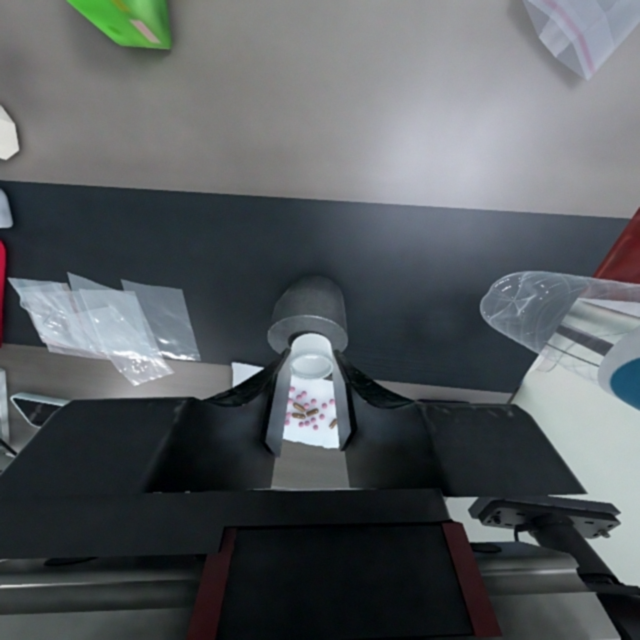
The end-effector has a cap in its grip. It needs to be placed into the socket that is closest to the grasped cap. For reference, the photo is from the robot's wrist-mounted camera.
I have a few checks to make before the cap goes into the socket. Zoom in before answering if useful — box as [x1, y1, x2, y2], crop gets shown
[250, 290, 350, 390]
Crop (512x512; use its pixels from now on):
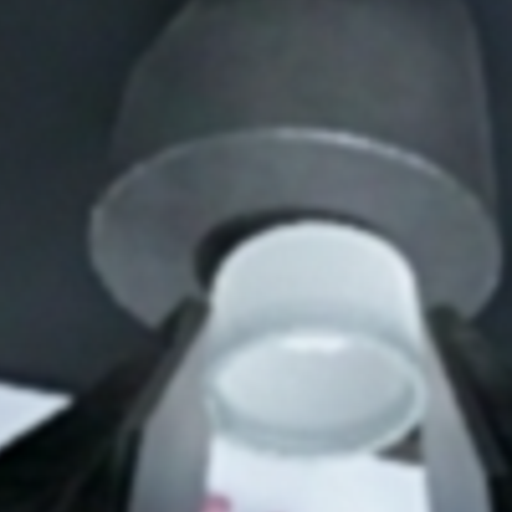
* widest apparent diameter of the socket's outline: 208 px
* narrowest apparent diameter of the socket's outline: 116 px
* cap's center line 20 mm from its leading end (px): [312, 396]
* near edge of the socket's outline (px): [299, 206]
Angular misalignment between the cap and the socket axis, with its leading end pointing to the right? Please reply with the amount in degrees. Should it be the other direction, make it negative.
-1
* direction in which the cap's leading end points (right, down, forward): [-0.02, -0.65, 0.76]
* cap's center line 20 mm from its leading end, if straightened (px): [307, 407]
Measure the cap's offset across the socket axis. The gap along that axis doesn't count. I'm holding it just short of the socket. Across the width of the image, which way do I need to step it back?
To the left.
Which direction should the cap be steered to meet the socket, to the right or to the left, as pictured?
It should be steered to the left.
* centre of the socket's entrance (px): [296, 270]
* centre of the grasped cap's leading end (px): [314, 288]
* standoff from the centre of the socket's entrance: 3.5 mm
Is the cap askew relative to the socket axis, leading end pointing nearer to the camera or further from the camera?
further
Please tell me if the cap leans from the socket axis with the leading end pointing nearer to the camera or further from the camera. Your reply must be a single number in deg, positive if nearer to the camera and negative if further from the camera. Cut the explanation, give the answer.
-8
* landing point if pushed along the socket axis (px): [315, 270]
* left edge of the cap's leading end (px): [213, 284]
